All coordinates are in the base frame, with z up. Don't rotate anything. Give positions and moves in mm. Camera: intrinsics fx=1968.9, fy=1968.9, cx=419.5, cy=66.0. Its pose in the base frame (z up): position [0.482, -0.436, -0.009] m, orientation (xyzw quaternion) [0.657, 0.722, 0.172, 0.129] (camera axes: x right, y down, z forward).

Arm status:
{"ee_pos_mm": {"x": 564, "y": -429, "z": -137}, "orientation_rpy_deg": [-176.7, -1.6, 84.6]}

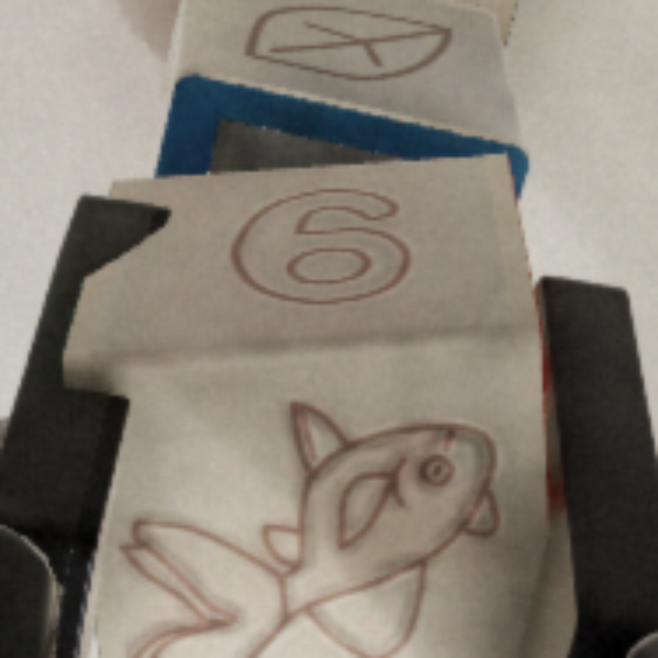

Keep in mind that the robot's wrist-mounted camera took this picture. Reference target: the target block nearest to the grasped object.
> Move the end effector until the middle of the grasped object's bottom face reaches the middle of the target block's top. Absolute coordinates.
{"x": 564, "y": -430, "z": -147}
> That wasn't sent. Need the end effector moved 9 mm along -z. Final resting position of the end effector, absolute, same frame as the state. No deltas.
{"x": 564, "y": -429, "z": -146}
